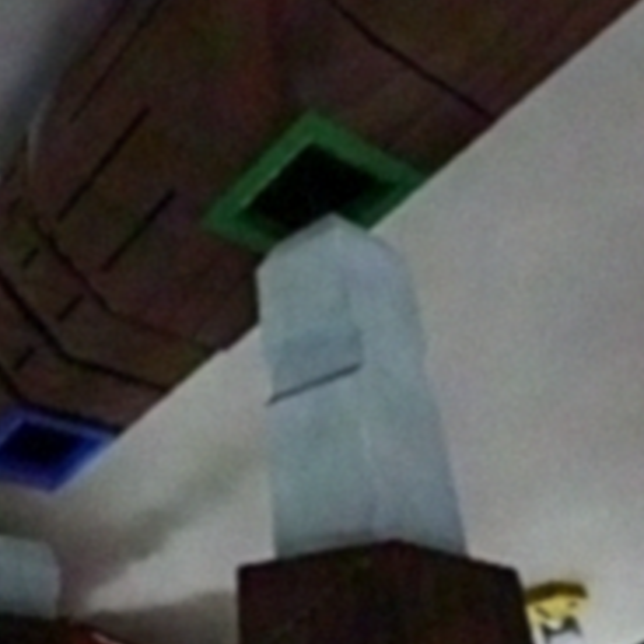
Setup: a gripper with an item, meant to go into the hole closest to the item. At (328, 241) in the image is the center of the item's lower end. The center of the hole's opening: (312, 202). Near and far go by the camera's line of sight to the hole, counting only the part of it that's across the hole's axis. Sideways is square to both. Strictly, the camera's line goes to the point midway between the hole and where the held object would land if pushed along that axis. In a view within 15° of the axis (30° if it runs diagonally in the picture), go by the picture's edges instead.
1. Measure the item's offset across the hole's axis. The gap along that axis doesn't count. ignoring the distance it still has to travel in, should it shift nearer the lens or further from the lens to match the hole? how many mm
further from the lens, 4.0 mm
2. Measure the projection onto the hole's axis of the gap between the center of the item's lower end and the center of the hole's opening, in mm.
10.4
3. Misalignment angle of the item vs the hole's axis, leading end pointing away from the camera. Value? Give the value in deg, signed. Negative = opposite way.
-8
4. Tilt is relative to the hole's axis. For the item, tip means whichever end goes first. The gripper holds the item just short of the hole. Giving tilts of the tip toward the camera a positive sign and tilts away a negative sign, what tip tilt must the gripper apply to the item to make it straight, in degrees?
-8°
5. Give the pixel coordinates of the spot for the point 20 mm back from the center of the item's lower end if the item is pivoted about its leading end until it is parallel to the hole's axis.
(386, 393)
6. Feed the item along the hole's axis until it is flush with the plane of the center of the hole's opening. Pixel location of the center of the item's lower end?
(305, 181)
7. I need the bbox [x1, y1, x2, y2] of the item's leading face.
[265, 205, 393, 272]
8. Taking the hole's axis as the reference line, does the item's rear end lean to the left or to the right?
Left
